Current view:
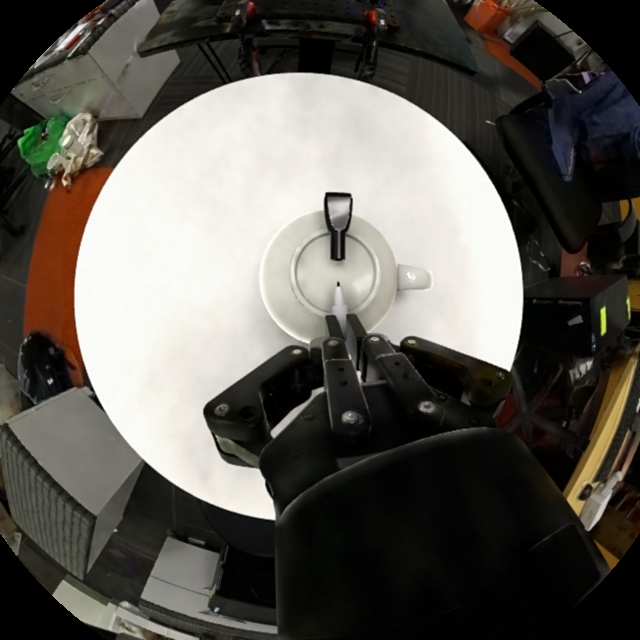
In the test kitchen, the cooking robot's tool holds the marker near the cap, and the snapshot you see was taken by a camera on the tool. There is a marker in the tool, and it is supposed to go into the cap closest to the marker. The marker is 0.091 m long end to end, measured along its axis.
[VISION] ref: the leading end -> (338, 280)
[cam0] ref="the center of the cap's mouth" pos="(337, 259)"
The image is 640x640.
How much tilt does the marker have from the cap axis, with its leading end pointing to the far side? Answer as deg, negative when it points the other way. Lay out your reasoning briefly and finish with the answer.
If it were straight, the marker would be seen about 86° from end-on
It's seen about 90° from end-on
Its rear end leans 90 - 86 = 4° to the far side, so its leading end points to the near side
Final answer: -4
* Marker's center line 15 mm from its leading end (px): (339, 303)
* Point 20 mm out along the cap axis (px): (337, 290)
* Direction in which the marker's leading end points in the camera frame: [-0.06, -0.99, -0.14]
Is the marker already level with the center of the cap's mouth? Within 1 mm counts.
No
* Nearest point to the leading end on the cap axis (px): (337, 280)
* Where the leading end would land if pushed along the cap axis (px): (338, 259)
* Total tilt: 5°
